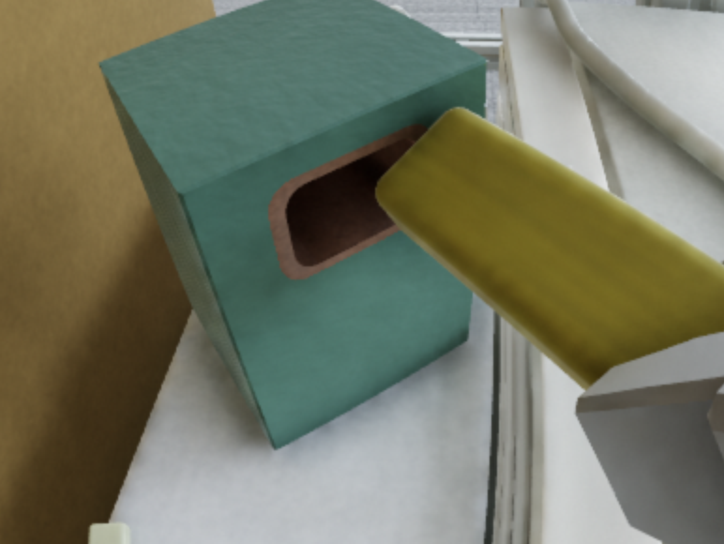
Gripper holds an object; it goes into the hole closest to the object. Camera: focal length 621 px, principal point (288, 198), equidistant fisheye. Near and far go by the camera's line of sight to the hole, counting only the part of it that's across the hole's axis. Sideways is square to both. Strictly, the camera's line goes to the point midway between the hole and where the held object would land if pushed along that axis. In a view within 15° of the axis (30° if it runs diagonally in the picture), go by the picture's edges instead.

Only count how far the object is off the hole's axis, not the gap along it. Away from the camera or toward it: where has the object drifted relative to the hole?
Away from it
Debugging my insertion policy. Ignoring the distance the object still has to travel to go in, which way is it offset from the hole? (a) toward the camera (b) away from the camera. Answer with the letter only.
b
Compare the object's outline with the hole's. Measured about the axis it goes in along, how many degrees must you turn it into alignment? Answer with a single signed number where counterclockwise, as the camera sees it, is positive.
-25.3 degrees
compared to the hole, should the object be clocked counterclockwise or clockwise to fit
clockwise
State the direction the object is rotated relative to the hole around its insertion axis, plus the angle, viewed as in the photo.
counterclockwise, 25.3°
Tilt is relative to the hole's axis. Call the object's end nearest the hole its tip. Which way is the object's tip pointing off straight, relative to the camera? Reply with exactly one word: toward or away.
away
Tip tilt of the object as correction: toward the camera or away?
As correction, the tip should be tilted 3.9° toward the camera.
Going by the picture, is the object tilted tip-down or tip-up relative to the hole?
tip-down
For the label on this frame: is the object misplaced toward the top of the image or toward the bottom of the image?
Top
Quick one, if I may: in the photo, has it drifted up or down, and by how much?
Up, 11.0 mm
